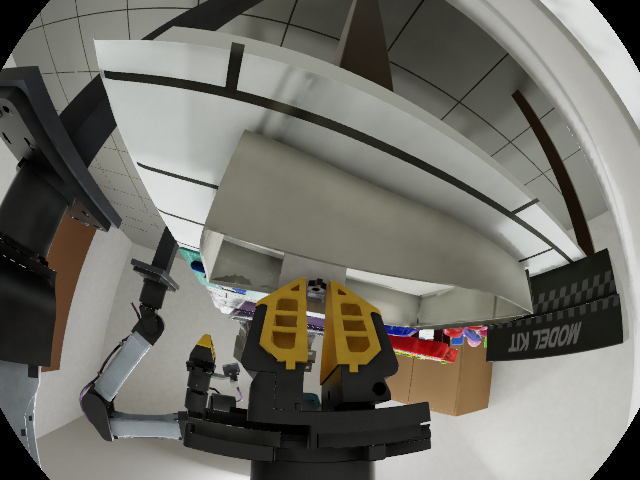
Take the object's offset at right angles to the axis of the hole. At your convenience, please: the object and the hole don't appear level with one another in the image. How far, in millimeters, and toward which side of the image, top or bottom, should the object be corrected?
Toward the bottom, 3.2 mm

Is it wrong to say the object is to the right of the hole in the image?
Yes

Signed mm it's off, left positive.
3.4 mm

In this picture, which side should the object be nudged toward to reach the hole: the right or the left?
It should be nudged toward the right.

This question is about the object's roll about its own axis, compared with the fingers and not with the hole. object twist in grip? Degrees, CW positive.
+7°

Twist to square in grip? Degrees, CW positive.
-7°

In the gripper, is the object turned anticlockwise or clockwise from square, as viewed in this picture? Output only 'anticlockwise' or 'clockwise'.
clockwise
